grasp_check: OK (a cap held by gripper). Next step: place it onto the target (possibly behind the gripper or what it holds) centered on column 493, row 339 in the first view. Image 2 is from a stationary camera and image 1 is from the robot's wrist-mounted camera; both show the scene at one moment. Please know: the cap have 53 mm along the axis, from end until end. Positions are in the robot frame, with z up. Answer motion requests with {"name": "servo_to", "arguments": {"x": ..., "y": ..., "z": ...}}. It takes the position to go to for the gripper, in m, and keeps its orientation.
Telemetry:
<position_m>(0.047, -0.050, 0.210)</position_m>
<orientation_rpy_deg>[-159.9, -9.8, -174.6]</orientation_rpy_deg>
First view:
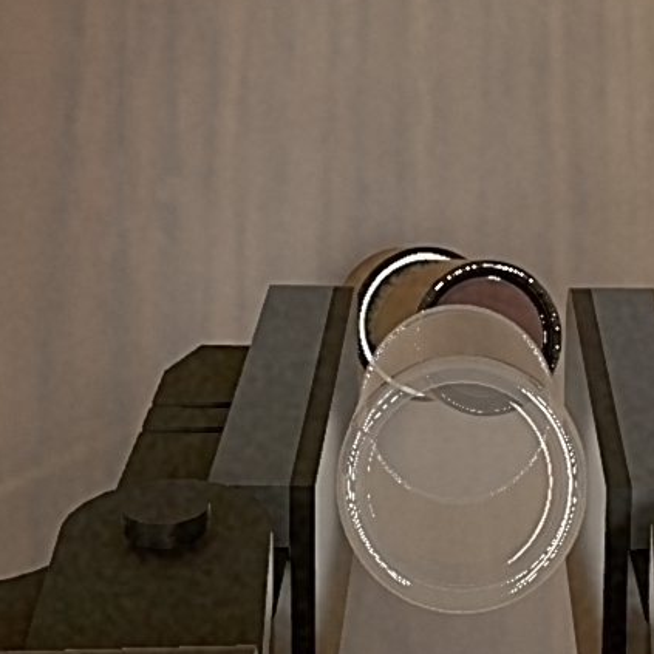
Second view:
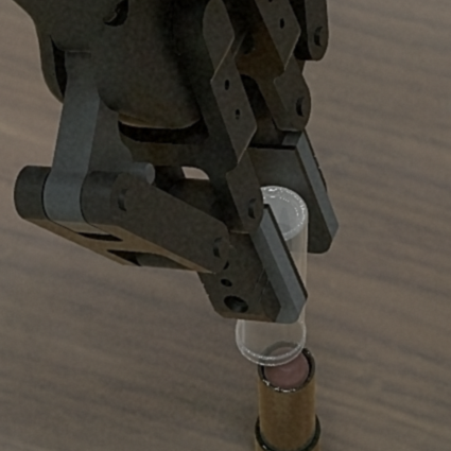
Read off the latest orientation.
[-159.9, -9.8, -174.6]

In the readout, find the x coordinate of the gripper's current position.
0.047
